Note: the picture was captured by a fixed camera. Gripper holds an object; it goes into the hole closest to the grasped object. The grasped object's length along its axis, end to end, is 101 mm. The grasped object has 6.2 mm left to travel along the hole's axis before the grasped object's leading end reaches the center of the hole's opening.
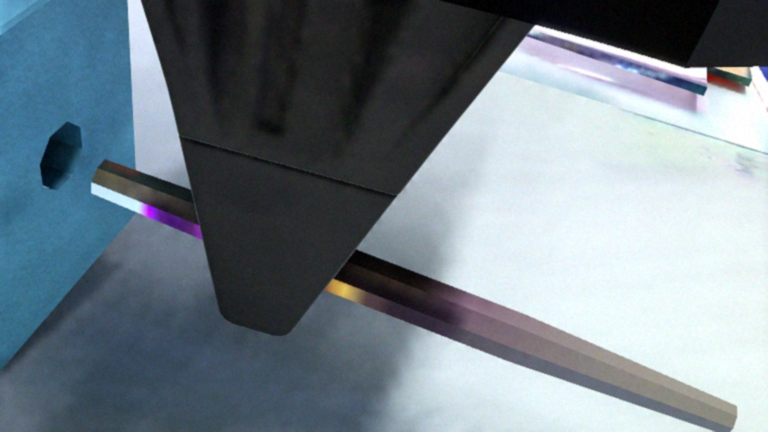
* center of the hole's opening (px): (61, 156)
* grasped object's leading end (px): (100, 176)
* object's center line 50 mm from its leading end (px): (405, 295)
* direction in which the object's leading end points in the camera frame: [-0.93, -0.36, 0.04]
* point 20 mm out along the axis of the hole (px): (181, 197)
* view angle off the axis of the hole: 62 degrees
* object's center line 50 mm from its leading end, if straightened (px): (408, 284)
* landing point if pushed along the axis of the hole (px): (64, 164)

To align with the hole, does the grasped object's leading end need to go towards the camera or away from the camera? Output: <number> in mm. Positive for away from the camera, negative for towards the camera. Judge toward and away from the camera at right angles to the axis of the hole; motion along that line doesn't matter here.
-1.5

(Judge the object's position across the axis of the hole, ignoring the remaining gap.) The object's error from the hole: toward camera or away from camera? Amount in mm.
Away from camera, 1.5 mm.

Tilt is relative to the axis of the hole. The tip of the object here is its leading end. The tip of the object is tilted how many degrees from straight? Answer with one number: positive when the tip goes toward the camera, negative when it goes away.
+5°

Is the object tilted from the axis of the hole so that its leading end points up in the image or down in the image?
up

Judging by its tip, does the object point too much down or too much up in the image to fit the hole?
up
